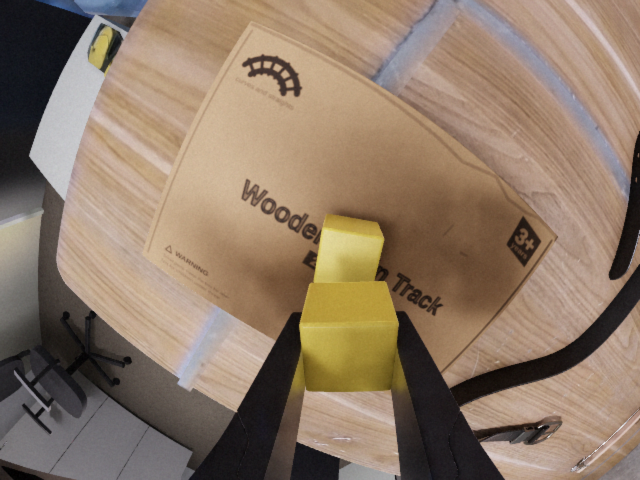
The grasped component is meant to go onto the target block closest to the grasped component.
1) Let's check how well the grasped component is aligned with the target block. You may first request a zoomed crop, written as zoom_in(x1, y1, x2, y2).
zoom_in(210, 220, 420, 430)
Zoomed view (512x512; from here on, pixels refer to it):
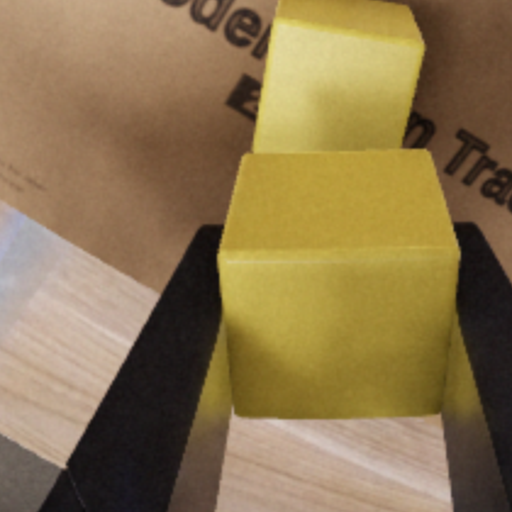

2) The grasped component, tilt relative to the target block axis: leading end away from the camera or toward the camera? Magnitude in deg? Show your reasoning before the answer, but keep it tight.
If it were straight, the grasped component would be seen about 32° from end-on
It's seen about 32° from end-on
Its rear end leans 32 - 32 = 0°
Answer: 0°

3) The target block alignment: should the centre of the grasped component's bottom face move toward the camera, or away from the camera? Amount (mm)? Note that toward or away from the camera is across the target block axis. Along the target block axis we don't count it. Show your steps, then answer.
Leading end at (336, 229), target block at (336, 102)
Gap along the axis ≈ 24.5 mm
Pushed straight on, it lands at (336, 153)
Its miss has a component of 51.4 px away from the camera
Scale that way ≈ 5.36 px/mm
Offset = 51.4 / 5.36 = 9.6 mm
Answer: Toward, 9.6 mm

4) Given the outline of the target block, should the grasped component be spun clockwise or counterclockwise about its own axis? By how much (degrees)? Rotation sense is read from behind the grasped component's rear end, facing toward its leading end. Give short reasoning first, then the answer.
Across its leading end, its midline runs from (247, 230) to (426, 227)
Matched to the target block, that would run from (248, 214) to (423, 242)
So it's rolled about 12° counterclockwise
Answer: Clockwise, 12°
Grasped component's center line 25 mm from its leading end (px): (338, 345)
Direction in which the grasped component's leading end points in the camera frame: [0.07, -0.29, 0.95]
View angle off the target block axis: 22°
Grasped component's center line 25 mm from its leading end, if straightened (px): (336, 347)
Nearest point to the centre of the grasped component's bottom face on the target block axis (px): (337, 170)
